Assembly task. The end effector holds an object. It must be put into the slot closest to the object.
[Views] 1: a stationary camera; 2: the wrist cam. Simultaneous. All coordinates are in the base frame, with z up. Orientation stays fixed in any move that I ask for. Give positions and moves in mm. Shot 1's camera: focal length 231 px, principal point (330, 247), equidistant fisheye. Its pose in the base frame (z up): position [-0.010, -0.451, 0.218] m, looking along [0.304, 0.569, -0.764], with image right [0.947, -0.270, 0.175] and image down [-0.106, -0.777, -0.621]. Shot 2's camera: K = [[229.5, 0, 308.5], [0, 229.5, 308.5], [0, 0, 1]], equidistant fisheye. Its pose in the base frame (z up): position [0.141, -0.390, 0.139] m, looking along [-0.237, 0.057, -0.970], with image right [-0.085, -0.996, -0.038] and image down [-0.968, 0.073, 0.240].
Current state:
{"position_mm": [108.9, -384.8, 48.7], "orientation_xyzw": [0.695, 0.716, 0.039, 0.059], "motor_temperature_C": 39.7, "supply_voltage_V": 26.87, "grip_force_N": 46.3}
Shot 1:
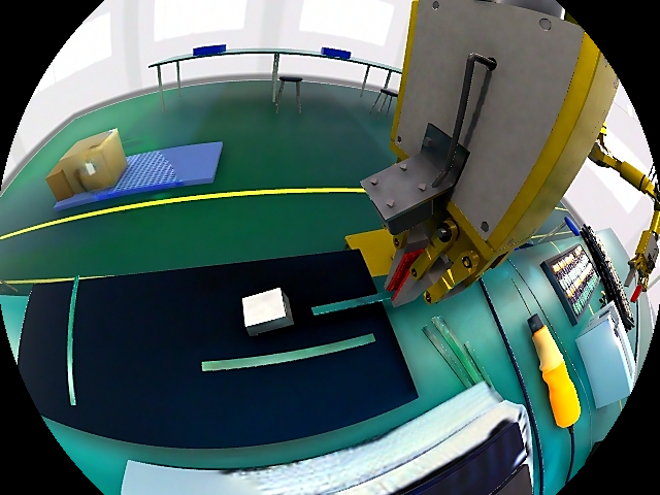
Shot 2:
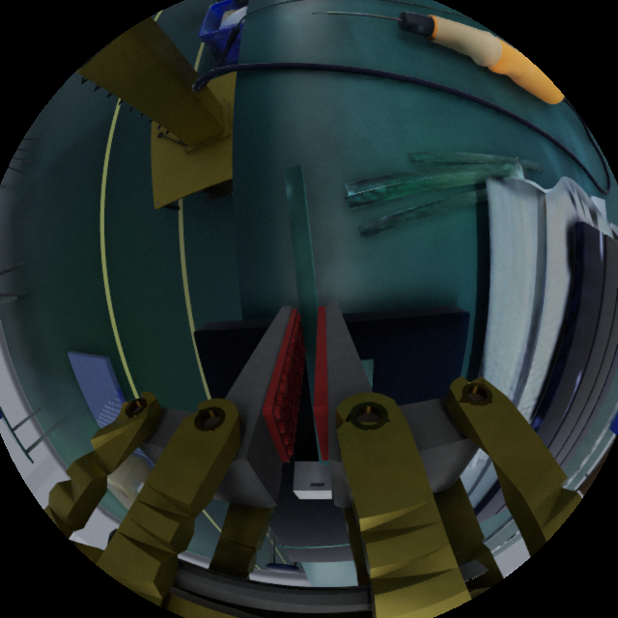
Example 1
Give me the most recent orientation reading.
[0.695, 0.716, 0.039, 0.059]
